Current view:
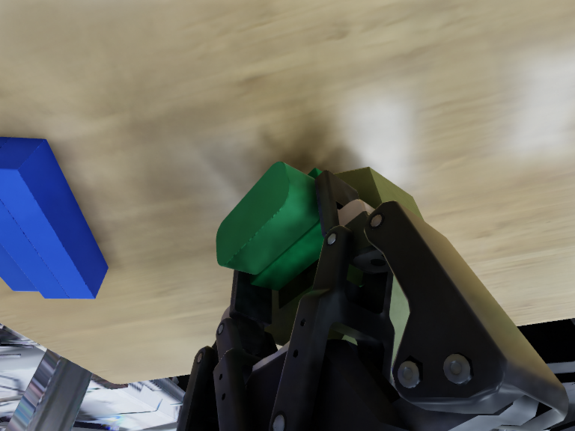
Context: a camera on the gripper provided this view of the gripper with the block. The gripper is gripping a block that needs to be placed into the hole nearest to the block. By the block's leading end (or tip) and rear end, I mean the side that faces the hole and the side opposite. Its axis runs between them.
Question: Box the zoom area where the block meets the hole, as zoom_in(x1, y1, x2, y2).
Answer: zoom_in(200, 130, 430, 360)
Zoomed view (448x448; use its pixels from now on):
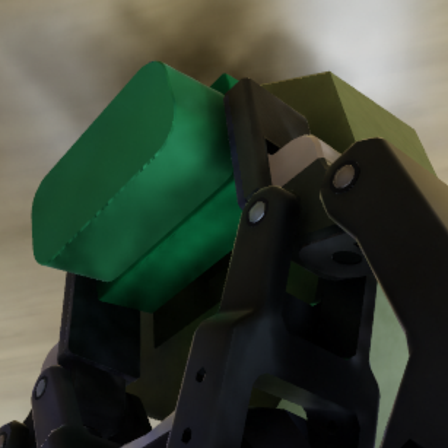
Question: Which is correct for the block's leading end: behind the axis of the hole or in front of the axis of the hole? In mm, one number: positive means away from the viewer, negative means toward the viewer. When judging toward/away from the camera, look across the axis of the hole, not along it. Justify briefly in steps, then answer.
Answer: Leading end at [210, 210], hole at [221, 245]
Gap along the axis ≈ 5.5 mm
Pushed straight in, it lands at [225, 217]
Its miss has a component of 8.2 px away from the viewer
Scale that way ≈ 1.98 px/mm
Offset = 8.2 / 1.98 = 4.1 mm
=> 4.1
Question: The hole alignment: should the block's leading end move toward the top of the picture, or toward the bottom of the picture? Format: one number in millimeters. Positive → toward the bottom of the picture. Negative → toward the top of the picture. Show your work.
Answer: Leading end at [210, 210], hole at [221, 245]
Gap along the axis ≈ 5.5 mm
Pushed straight in, it lands at [225, 217]
Its miss has a component of 26.7 px toward the top of the picture
Scale that way ≈ 3.59 px/mm
Offset = 26.7 / 3.59 = 7.4 mm
=> 7.4
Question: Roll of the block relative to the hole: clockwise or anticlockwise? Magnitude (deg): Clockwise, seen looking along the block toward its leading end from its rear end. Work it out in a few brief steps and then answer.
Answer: Across its leading end, its midline runs from [142, 269] to [292, 139]
Matched to the hole, that would run from [142, 266] to [293, 142]
So it's rolled about 2° anticlockwise
=> anticlockwise, 2°
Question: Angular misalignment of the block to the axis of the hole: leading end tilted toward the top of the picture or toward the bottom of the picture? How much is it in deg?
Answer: up, 4°
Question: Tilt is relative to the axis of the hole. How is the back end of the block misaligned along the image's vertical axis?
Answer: Tilted down
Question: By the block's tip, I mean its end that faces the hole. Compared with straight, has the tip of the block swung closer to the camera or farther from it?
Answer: farther
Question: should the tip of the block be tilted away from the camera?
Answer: no
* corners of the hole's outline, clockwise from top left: [151, 257], [294, 133], [319, 228], [154, 349]
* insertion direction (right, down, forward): [0.80, 0.41, 0.45]
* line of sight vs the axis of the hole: 56°
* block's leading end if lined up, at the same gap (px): [206, 238]
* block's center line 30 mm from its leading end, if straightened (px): [121, 166]
